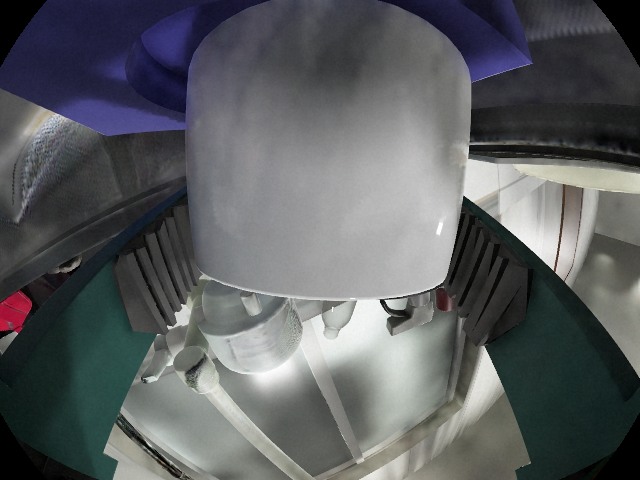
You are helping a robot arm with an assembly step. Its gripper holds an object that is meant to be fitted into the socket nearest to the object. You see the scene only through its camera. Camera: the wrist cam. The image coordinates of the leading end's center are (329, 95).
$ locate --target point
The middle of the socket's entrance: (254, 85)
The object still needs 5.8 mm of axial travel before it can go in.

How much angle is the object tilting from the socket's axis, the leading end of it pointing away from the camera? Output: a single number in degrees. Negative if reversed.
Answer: +5
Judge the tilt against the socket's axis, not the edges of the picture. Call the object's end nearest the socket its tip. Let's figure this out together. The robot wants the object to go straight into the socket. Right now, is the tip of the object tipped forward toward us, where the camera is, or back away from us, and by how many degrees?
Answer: Back away from us, 5 degrees.
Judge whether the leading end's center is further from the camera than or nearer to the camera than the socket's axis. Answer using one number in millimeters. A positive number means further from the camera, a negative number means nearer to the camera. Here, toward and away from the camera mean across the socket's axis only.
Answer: -8
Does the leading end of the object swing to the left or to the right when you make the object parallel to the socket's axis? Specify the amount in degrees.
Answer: Left, 1°
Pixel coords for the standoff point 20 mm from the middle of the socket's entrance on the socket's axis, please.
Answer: (248, 142)
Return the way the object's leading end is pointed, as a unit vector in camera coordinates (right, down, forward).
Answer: [0.05, -1.00, -0.08]
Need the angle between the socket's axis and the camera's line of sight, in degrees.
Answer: 65°
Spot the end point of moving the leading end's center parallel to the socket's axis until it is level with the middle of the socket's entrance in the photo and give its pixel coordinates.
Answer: (329, 79)
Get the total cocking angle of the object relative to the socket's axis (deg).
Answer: 5°
